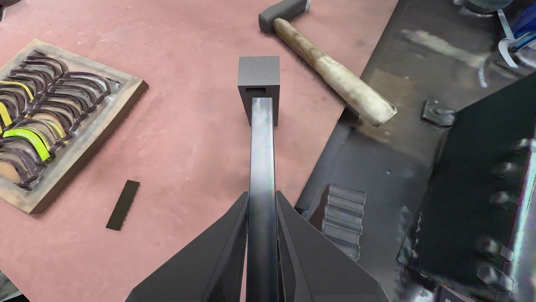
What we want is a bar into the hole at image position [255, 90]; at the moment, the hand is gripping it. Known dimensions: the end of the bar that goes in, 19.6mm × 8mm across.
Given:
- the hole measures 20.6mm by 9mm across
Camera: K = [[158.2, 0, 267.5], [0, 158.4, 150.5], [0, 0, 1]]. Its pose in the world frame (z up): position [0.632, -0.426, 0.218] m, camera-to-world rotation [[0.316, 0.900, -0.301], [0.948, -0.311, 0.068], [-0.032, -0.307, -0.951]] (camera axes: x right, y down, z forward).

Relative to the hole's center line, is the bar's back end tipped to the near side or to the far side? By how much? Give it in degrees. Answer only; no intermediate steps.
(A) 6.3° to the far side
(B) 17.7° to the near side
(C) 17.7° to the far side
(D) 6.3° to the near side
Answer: D
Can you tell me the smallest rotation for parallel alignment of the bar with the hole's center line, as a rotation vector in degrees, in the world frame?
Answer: [2, 6, -1]
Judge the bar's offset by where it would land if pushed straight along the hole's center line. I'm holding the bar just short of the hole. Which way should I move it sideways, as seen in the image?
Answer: Left.
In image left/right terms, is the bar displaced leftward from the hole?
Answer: No
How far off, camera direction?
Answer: 4.5 mm too close to the camera.
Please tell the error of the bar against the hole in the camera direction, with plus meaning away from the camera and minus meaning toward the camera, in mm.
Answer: -4.5 mm
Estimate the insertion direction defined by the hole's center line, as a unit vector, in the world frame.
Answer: [-0.95, 0.32, 0.00]
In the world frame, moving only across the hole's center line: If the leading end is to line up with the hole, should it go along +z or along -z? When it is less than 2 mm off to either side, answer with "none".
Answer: -z
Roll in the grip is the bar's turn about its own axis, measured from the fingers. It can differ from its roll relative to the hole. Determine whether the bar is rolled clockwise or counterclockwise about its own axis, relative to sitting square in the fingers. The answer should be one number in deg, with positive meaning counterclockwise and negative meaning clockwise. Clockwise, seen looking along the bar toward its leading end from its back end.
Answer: +0.4
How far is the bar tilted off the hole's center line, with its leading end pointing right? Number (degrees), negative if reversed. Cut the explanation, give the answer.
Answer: -0.5
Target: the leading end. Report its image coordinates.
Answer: [262, 99]
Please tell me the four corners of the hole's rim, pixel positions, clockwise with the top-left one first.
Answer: [245, 87], [265, 87], [265, 93], [246, 93]
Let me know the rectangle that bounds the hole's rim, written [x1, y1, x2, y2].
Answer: [245, 87, 265, 93]
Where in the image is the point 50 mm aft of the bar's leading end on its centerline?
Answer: [262, 145]
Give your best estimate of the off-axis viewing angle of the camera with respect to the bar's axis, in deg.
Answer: 48.0°
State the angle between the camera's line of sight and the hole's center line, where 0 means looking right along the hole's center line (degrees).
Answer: 51.4°
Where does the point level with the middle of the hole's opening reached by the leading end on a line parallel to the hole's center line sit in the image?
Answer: [262, 88]
